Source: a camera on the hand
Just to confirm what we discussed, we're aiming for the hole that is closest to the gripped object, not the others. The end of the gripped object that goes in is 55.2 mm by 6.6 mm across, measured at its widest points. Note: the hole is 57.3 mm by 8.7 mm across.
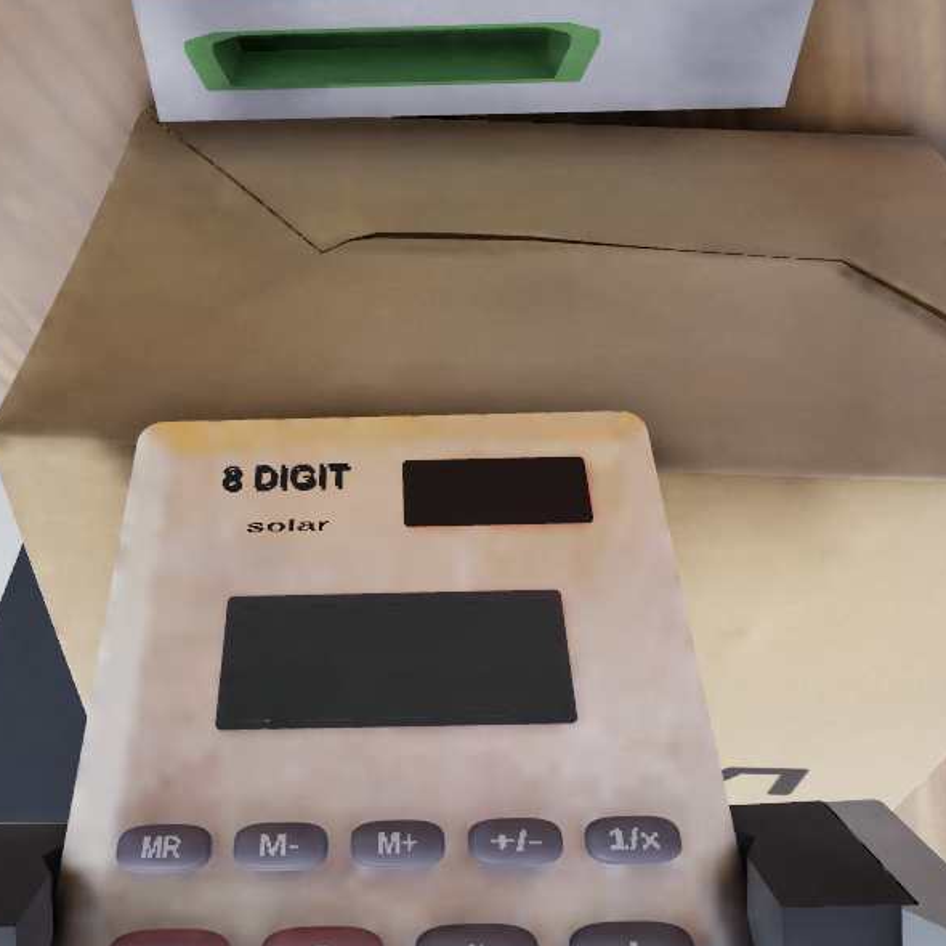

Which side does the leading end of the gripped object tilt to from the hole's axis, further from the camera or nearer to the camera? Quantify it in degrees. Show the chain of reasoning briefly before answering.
If it were straight, the gripped object would be seen about 47° from end-on
It's seen about 57° from end-on
Its back end leans 57 - 47 = 10° further from the camera, so its leading end points nearer to the camera
=> nearer, 10 deg

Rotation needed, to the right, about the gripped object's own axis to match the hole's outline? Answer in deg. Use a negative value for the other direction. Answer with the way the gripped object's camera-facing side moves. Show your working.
Across its leading end, its midline runs from (149, 430) to (634, 417)
Matched to the hole, that would run from (150, 432) to (634, 415)
So it's rolled about 1° to the right
=> -1

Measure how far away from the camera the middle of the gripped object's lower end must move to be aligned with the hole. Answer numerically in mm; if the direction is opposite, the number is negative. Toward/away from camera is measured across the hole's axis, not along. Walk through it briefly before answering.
Leading end at (391, 424), hole at (390, 57)
Gap along the axis ≈ 70.9 mm
Pushed straight in, it lands at (401, 114)
Its miss has a component of 56.4 px further from the camera
Scale that way ≈ 5.64 px/mm
Offset = 56.4 / 5.64 = 10.0 mm
=> -10.0

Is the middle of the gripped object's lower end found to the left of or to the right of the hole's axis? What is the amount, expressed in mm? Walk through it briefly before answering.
Leading end at (391, 424), hole at (390, 57)
Gap along the axis ≈ 70.9 mm
Pushed straight in, it lands at (401, 114)
Its miss has a component of 13.0 px to the right
Scale that way ≈ 6.06 px/mm
Offset = 13.0 / 6.06 = 2.1 mm
=> right, 2.1 mm

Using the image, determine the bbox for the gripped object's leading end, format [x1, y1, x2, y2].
[148, 406, 641, 441]

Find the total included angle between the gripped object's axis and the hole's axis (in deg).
10 deg
